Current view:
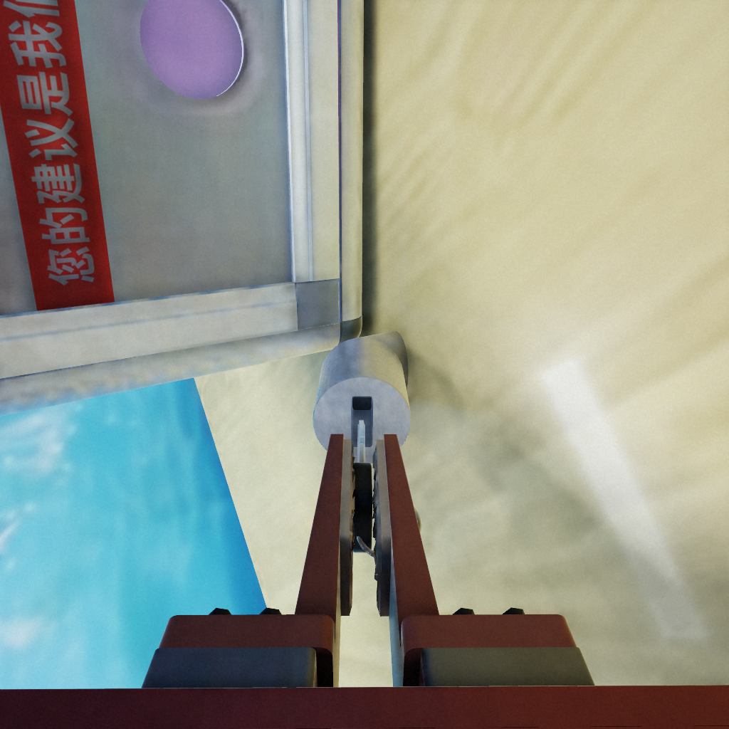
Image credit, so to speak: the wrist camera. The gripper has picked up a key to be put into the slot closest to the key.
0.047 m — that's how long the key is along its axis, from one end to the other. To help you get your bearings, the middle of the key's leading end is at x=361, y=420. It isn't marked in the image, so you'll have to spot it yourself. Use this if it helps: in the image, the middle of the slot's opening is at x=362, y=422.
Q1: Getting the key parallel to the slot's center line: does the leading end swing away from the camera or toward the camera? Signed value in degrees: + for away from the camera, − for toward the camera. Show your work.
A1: If it were straight, the key would be seen about 27° from end-on
It's seen about 39° from end-on
Its rear end leans 39 - 27 = 12° away from the camera, so its leading end points toward the camera
=> 12
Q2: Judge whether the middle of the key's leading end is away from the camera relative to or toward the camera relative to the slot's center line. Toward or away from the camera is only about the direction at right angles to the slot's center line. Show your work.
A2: Leading end at x=361, y=420, slot at x=362, y=422
Gap along the axis ≈ 0.3 mm
Pushed straight in, it lands at x=361, y=420
Its miss has a component of 1.8 px toward the camera
Scale that way ≈ 2.91 px/mm
Offset = 1.8 / 2.91 = 0.6 mm
=> Toward
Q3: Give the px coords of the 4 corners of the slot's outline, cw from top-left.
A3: x=350, y=396, x=373, y=396, x=372, y=447, x=351, y=447
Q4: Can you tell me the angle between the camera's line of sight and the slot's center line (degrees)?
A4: 27 deg
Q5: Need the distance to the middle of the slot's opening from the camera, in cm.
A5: 18.0 cm
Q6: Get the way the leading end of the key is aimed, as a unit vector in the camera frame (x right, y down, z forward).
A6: [-0.01, -0.55, 0.83]
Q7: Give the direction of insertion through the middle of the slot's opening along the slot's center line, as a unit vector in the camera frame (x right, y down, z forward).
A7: [0.00, -0.36, 0.93]
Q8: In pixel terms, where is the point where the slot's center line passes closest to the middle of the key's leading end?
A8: x=362, y=422
